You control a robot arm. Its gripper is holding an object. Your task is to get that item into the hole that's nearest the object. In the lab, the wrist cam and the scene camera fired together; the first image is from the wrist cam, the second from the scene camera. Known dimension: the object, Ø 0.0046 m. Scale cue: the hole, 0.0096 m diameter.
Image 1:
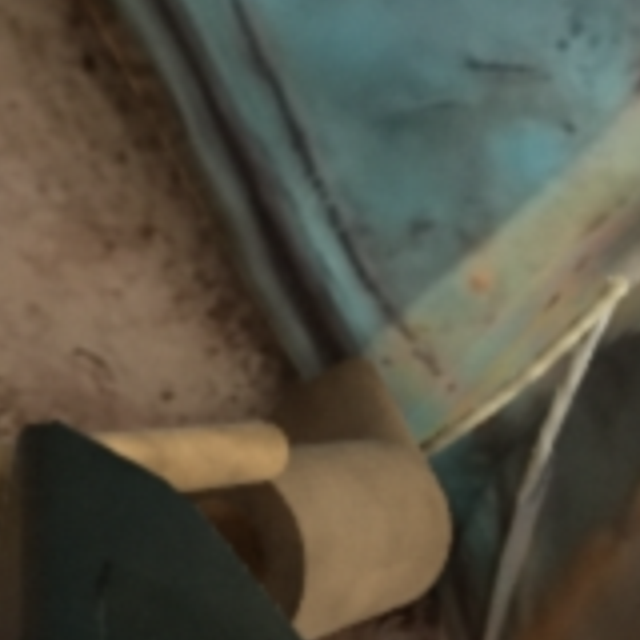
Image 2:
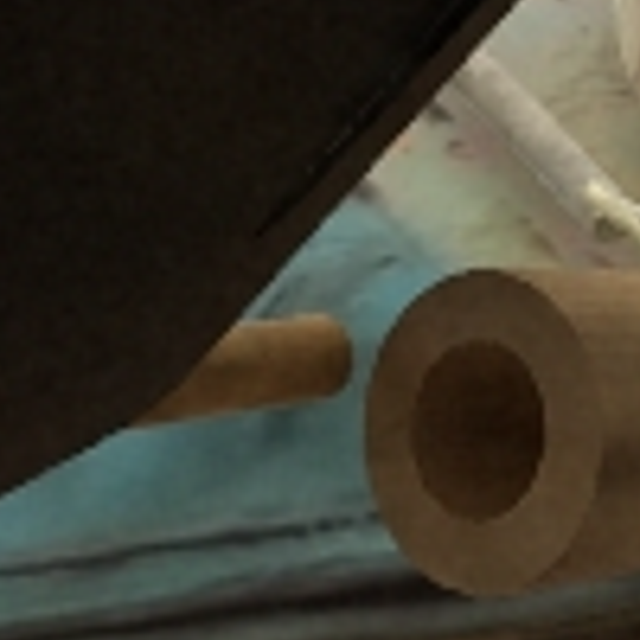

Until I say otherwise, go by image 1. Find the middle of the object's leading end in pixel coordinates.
[264, 450]

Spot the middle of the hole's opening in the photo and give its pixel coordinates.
[215, 558]

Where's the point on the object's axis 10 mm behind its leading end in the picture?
[185, 459]

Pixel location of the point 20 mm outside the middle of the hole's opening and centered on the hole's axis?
[57, 595]

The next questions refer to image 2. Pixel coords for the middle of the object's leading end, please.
[323, 356]

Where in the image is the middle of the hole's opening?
[476, 429]

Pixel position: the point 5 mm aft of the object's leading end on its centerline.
[257, 365]

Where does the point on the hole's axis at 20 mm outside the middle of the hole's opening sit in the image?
[178, 448]

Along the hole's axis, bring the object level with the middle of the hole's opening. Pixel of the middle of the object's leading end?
[344, 356]

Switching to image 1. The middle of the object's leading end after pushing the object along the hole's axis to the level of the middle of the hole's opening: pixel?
[275, 449]

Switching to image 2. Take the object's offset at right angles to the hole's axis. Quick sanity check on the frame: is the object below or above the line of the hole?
Above

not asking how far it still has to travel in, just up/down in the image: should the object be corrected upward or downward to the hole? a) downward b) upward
a

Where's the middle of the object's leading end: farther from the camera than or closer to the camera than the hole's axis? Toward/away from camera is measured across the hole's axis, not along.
farther

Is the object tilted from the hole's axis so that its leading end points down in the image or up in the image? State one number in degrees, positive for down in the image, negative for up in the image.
-4.8

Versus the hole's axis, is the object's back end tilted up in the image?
no

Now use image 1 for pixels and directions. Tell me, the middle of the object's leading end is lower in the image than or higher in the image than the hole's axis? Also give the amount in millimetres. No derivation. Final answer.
higher, 7.8 mm

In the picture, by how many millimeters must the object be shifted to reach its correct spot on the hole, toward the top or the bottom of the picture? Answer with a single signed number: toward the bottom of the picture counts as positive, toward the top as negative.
+7.8 mm
